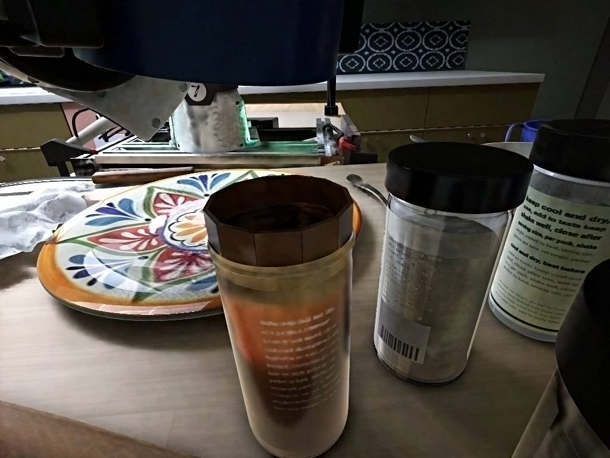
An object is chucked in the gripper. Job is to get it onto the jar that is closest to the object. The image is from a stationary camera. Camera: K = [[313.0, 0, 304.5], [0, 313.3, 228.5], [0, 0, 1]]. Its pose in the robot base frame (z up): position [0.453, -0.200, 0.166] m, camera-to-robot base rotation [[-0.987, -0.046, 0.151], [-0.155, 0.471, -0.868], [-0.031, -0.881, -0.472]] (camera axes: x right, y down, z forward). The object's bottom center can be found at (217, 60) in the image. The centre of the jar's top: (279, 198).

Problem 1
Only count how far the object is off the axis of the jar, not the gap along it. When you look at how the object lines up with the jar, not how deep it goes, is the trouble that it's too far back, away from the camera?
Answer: No

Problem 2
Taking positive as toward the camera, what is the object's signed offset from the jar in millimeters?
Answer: +10 mm

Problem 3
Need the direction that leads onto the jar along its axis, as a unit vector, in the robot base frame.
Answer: [0.00, 0.00, -1.00]

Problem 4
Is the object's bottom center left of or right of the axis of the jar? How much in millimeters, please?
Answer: left, 11 mm

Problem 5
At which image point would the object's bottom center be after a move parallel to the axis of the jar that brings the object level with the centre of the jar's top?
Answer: (239, 216)

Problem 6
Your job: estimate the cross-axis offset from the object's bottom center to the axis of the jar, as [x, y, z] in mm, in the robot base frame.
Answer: [-7.5, -13.4, 0.0]

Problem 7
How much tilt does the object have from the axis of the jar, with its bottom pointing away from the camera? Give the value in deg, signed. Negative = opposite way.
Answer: 7

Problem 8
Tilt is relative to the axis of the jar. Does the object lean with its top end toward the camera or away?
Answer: toward

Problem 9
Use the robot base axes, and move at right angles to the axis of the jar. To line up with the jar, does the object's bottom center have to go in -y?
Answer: yes

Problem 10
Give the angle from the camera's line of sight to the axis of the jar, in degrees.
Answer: 68°

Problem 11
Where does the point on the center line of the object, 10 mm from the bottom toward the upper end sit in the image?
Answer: (214, 1)

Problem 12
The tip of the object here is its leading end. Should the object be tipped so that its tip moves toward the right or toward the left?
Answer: Its tip should move toward the right.

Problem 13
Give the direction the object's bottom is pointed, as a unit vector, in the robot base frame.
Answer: [0.15, -0.09, -0.99]
